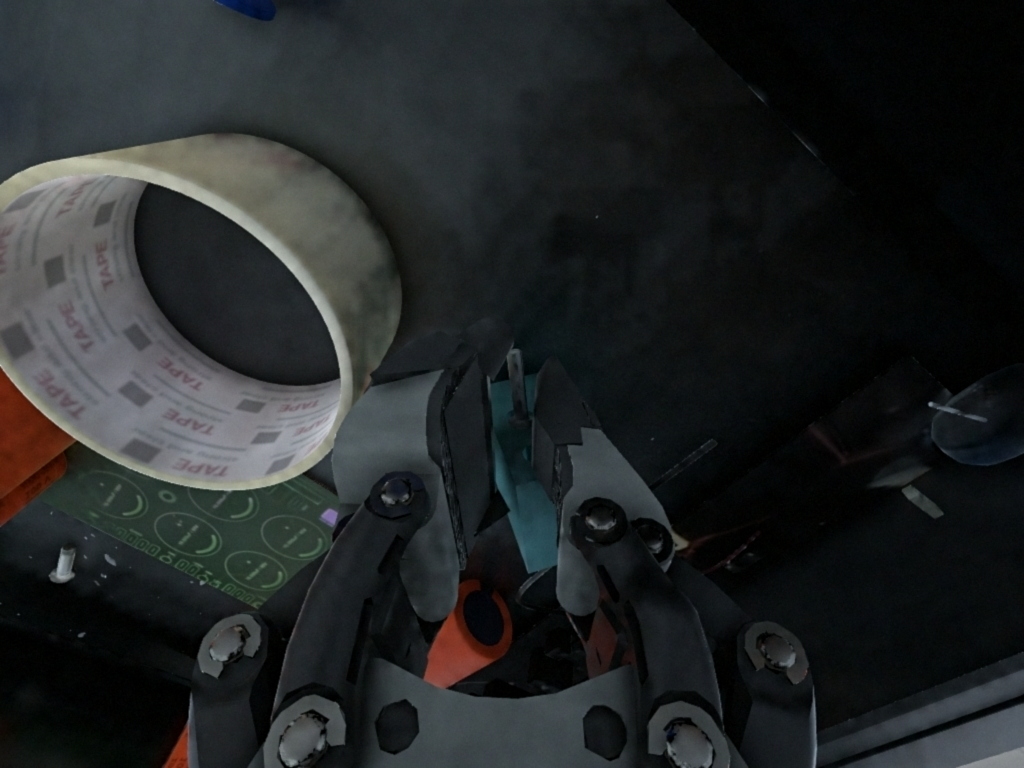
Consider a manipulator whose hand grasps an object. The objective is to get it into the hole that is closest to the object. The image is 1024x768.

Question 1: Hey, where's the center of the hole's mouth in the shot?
(539, 453)

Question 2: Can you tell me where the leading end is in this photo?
(522, 424)

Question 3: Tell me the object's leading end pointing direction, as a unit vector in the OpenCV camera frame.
[0.11, 0.96, 0.24]

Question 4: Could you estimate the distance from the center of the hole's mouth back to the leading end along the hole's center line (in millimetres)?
6.9 mm

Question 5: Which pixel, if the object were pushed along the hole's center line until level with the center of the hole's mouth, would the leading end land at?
(524, 444)

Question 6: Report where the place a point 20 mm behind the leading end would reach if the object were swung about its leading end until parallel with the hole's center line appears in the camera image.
(514, 361)

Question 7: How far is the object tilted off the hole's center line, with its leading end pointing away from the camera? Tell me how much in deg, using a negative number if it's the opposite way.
-17.4

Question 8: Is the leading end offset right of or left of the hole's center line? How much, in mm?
left, 3.6 mm

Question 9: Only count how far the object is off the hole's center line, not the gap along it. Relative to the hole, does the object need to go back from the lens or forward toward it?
Forward toward the lens, 4.7 mm.
